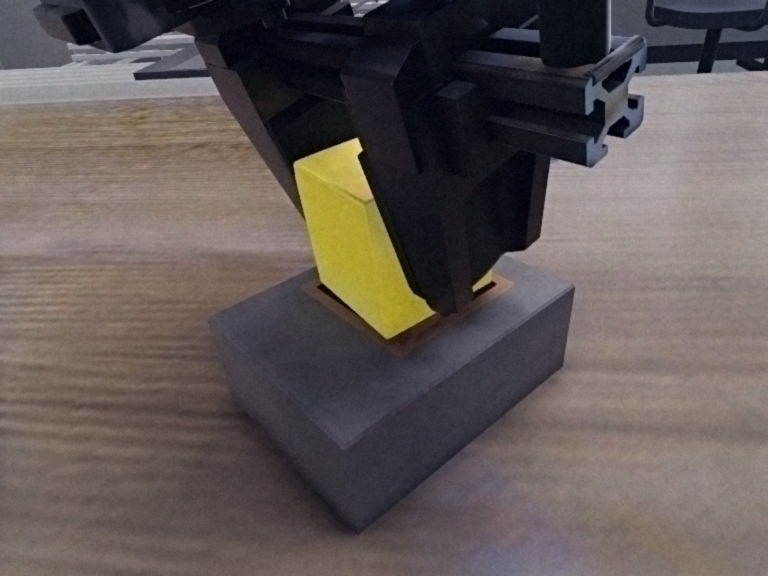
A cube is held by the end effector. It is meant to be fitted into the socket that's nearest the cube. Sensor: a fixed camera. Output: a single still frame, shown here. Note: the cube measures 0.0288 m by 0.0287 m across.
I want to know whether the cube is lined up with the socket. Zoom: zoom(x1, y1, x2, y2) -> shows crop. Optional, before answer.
zoom(270, 110, 620, 460)
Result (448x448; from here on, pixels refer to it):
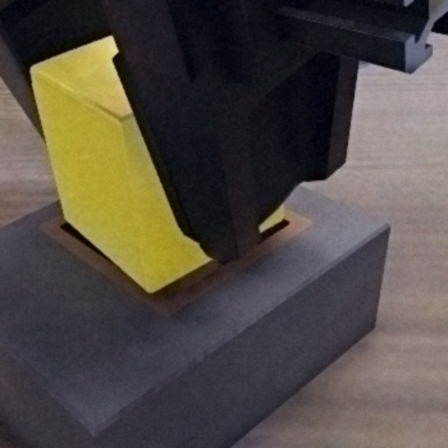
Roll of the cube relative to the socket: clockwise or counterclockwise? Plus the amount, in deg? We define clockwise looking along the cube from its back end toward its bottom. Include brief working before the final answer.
Across its bottom, its midline runs from (103, 255) to (232, 189)
Matched to the socket, that would run from (108, 259) to (226, 186)
So it's rolled about 7° clockwise
Answer: clockwise, 7°
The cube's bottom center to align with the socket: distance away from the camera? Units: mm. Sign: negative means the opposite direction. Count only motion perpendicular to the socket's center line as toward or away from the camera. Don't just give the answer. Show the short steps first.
Bottom at (170, 220), socket at (173, 224)
Gap along the axis ≈ 1.2 mm
Pushed straight in, it lands at (171, 226)
Its miss has a component of 1.7 px closer to the camera
Scale that way ≈ 3.07 px/mm
Offset = 1.7 / 3.07 = 0.6 mm
Answer: +0.6
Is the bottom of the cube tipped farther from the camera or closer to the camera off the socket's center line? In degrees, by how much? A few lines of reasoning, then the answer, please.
If it were straight, the cube would be seen about 57° from end-on
It's seen about 55° from end-on
Its back end leans 57 - 55 = 2° closer to the camera, so its bottom points farther from the camera
Answer: farther, 2°
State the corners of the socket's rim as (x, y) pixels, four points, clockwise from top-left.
(57, 226), (177, 167), (292, 222), (167, 300)
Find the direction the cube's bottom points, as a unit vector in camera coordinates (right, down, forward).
[0.13, 0.80, 0.58]
